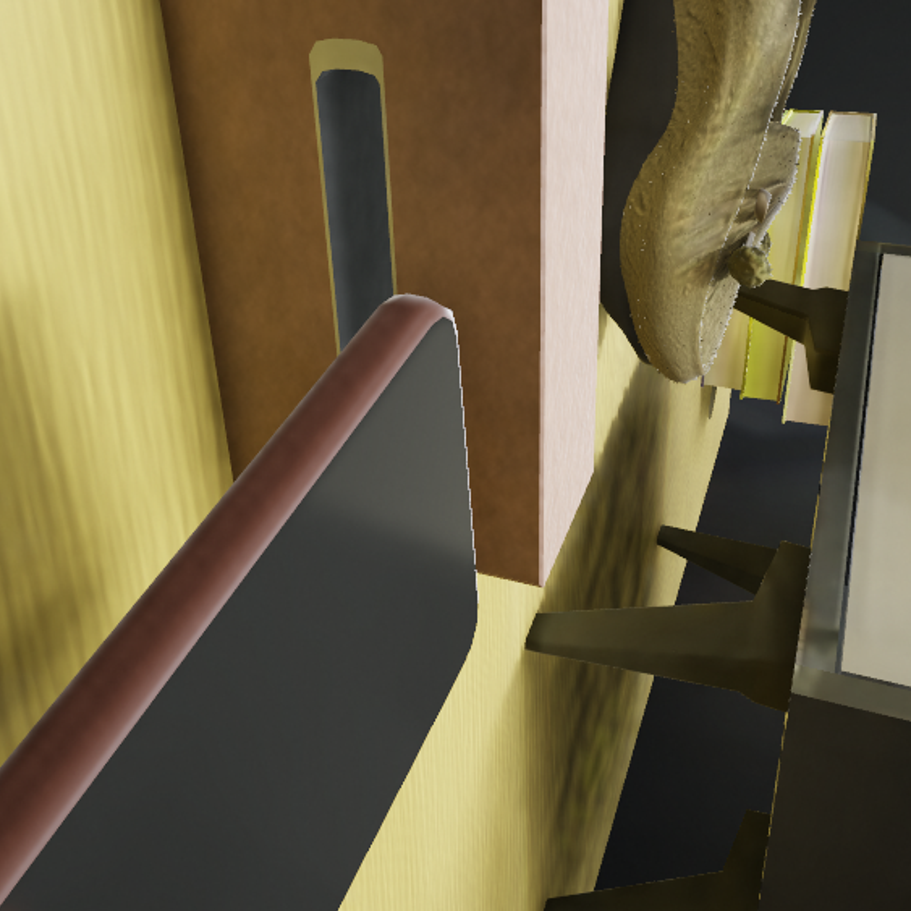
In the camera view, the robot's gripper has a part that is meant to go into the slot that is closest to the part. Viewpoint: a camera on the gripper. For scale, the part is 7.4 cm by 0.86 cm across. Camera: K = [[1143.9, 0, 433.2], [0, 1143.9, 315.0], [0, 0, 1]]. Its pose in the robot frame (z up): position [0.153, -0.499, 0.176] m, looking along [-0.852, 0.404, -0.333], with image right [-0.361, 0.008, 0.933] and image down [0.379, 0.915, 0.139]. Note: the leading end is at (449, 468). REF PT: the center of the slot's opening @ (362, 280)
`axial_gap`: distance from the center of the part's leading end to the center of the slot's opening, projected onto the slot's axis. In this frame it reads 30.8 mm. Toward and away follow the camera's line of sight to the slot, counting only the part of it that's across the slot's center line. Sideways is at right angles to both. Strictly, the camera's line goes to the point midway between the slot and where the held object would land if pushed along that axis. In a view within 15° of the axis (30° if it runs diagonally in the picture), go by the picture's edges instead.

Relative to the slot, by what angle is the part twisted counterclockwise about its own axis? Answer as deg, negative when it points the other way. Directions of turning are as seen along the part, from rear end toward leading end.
-1
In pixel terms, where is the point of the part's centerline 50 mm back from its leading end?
(285, 732)
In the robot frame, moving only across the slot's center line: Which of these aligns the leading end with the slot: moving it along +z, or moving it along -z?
-z
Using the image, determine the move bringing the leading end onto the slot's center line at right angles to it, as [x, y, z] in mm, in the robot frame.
[1.2, -13.9, -27.5]
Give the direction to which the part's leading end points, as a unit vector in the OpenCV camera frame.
[0.42, -0.56, 0.72]
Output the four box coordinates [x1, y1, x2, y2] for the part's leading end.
[407, 290, 483, 615]
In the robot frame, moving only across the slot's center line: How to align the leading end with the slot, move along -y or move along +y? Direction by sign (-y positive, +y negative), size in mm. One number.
+13.9
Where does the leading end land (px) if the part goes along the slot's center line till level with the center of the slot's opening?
(509, 370)
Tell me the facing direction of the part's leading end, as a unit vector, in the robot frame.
[-0.97, -0.21, 0.07]
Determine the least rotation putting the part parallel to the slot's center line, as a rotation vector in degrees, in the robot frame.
[0, -4, -7]
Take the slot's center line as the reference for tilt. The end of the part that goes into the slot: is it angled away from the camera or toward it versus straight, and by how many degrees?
Toward the camera, 8°
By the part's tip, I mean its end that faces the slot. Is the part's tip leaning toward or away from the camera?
It's leaning toward the camera.
